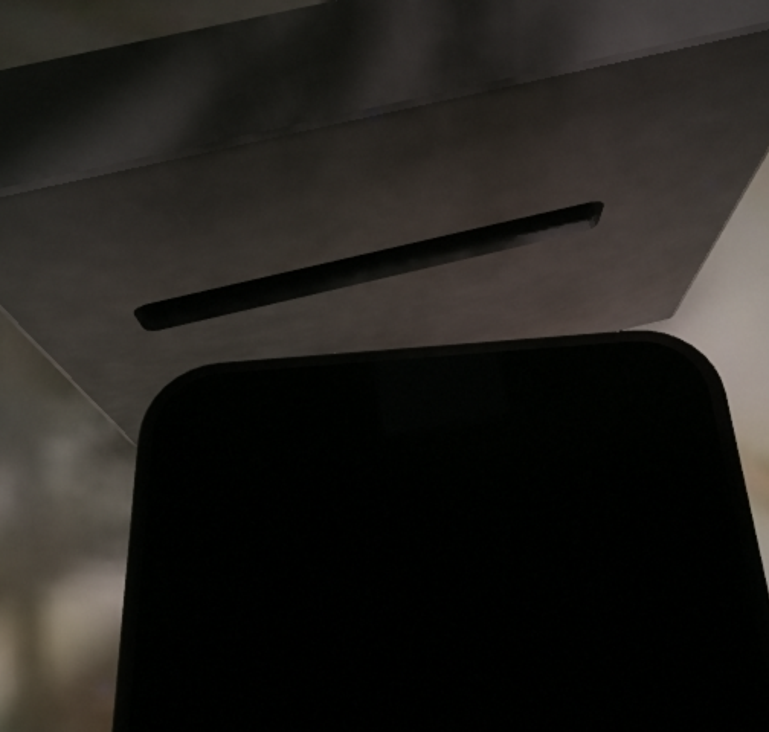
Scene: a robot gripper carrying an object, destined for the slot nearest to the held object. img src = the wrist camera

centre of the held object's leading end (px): x=426, y=357
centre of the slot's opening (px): x=374, y=266
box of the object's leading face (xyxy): [177, 321, 675, 391]
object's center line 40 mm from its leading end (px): x=445, y=670
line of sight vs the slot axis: 65 degrees
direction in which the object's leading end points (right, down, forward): [-0.05, -0.88, 0.48]
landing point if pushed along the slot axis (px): x=384, y=202

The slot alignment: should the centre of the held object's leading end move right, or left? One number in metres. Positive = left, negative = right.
0.0038

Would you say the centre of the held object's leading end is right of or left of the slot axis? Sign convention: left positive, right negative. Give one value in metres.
-0.0038

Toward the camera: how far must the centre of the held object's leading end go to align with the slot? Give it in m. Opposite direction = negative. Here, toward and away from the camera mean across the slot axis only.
-0.0188

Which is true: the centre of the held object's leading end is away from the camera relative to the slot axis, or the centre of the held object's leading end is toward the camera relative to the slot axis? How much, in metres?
toward, 0.0188 m

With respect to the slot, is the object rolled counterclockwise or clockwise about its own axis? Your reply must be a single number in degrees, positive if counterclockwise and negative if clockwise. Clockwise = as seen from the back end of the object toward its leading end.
2

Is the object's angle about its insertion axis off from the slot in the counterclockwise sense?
Yes.

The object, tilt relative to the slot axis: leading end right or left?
right

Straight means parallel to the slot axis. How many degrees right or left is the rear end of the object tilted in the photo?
11° left.

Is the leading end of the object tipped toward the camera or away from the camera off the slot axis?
away

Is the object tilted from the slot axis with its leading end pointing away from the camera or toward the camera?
away
